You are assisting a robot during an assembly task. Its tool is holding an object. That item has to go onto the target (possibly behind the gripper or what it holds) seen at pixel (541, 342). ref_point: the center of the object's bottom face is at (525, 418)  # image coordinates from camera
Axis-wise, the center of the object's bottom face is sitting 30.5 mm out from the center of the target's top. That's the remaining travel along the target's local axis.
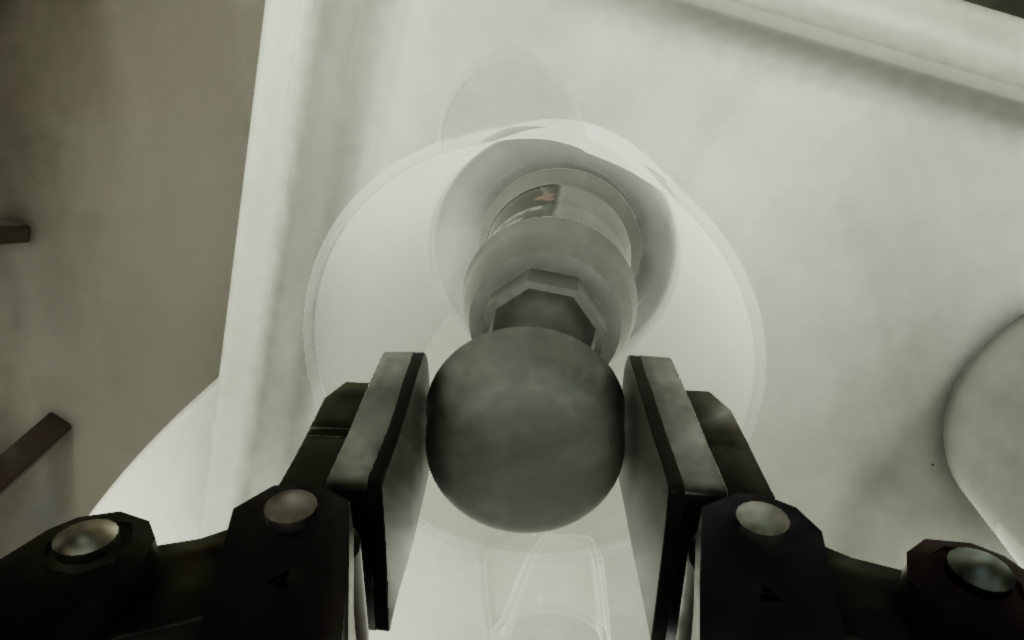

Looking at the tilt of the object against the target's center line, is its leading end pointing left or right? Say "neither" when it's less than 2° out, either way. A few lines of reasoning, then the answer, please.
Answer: Leading end at (525, 418)
10 mm back along its center line: (524, 454)
If it were straight, that would be at (518, 451)
The difference has a component of 6.4 px right
At about 7.0 px/mm, that's 6.4 / 7.0 = 0.9 mm
Its back end leans asin(0.9 / 10) = 5° that way, so its leading end points left
=> Left
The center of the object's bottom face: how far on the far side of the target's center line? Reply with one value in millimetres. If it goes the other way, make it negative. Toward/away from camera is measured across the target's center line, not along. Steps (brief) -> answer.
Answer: Leading end at (525, 418), target at (541, 342)
Gap along the axis ≈ 30.5 mm
Pushed straight on, it lands at (540, 342)
Its miss has a component of 0.4 px to the far side
Scale that way ≈ 4.76 px/mm
Offset = 0.4 / 4.76 = 0.1 mm
=> 0.1
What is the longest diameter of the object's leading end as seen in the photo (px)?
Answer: 200 px
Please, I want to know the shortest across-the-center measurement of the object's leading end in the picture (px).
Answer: 172 px
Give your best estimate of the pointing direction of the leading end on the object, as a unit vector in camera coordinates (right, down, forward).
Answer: [0.03, -0.40, 0.92]
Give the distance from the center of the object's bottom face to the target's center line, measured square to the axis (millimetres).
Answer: 0.1 mm
